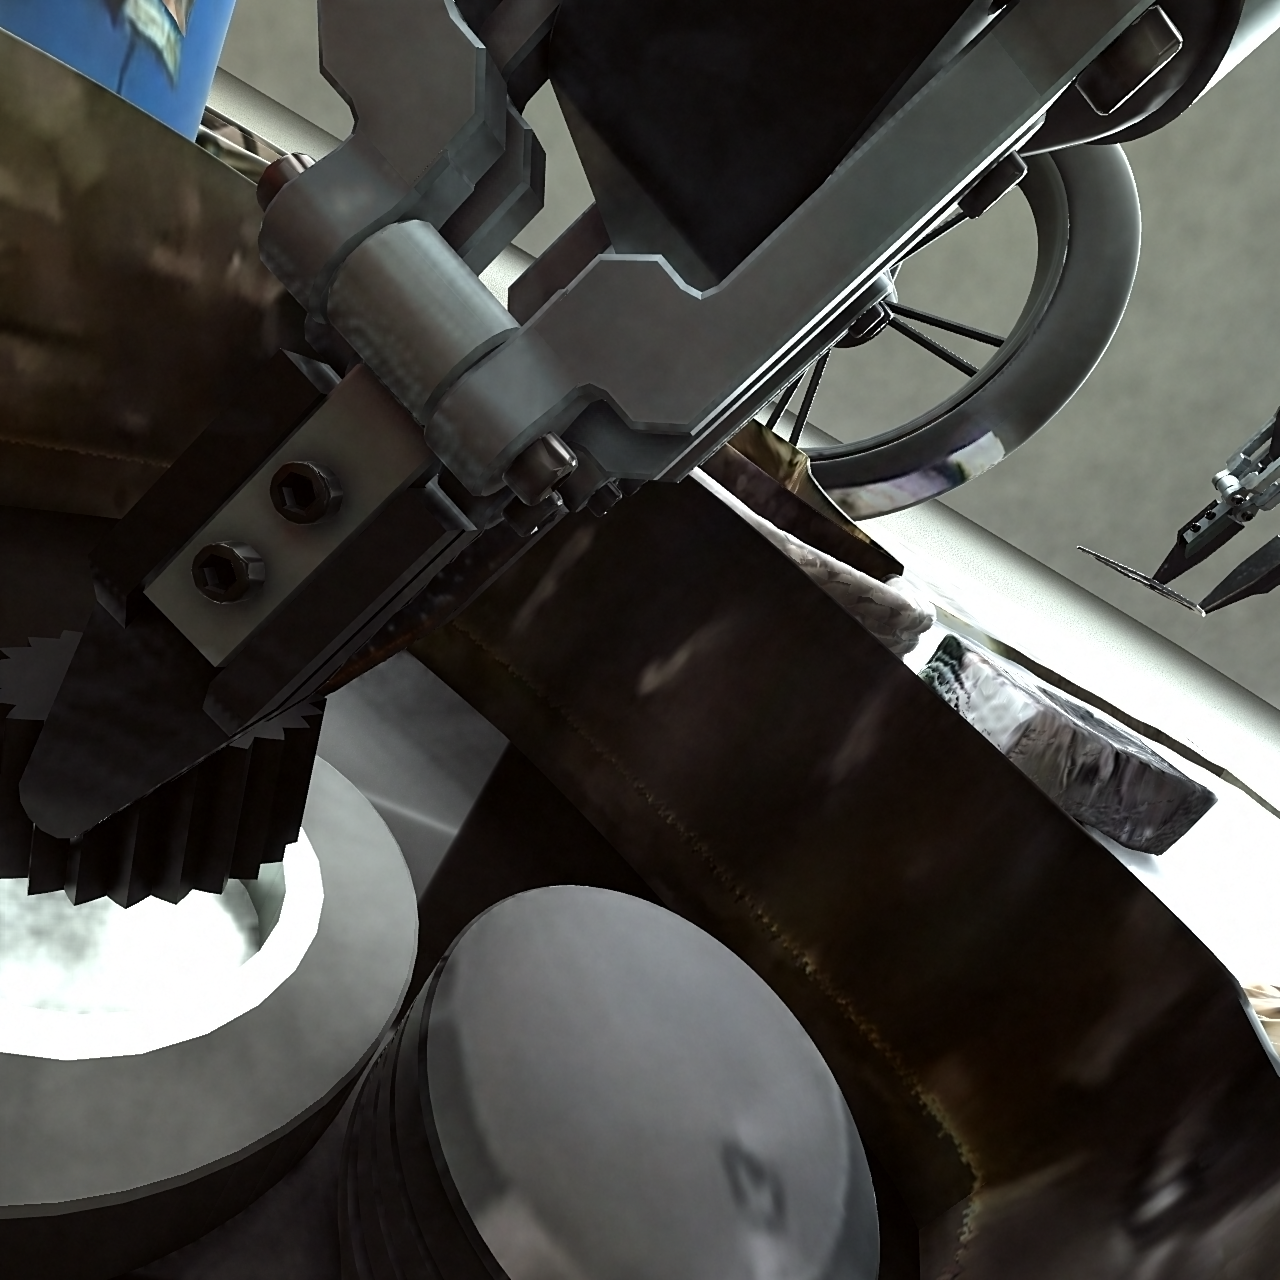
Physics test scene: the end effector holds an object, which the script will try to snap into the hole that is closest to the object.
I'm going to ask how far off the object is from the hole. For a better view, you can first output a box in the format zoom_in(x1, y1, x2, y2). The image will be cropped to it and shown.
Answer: zoom_in(0, 640, 510, 1150)
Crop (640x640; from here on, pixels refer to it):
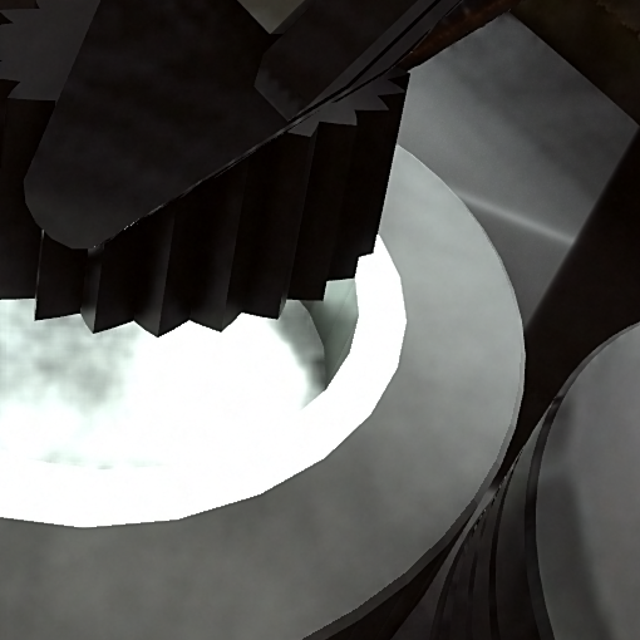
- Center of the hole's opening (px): (151, 290)
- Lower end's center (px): (186, 223)
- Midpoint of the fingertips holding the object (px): (197, 152)
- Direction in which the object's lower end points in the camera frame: [-0.28, 0.92, 0.25]
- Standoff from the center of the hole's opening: 6.9 mm
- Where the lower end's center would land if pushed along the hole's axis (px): (169, 267)

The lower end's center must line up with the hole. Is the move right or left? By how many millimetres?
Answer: Left, 0.9 mm

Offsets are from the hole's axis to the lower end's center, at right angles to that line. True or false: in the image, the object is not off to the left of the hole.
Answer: True

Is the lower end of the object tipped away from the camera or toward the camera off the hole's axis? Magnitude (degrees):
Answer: Toward, 11°

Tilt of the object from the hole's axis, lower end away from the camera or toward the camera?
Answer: Toward

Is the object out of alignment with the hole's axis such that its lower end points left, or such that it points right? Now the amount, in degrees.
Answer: Right, 10°

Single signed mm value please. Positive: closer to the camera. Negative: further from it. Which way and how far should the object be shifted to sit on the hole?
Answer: 3.6

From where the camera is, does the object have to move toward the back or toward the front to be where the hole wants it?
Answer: front
